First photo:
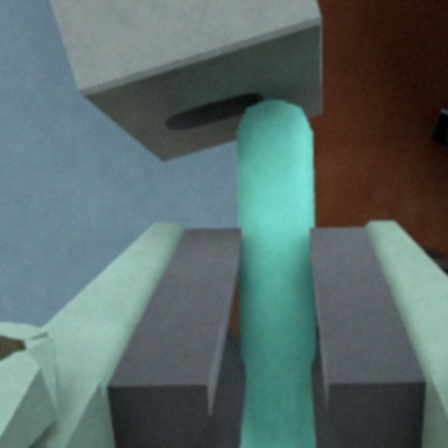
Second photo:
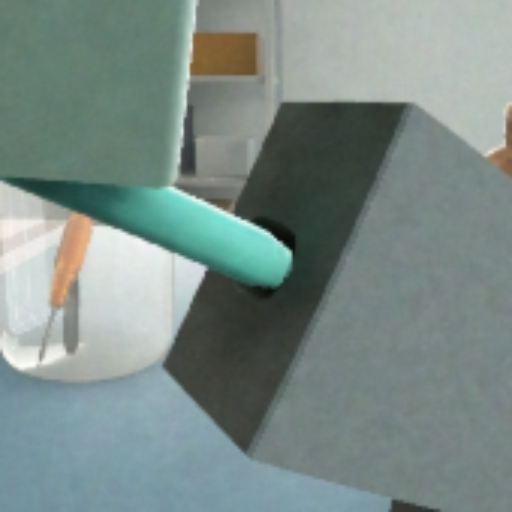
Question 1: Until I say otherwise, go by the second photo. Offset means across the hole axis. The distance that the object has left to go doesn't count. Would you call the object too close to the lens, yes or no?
Yes
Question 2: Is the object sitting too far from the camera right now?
No
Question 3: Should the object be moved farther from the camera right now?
Yes
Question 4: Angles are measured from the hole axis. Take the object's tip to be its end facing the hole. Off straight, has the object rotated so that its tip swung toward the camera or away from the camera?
Toward the camera
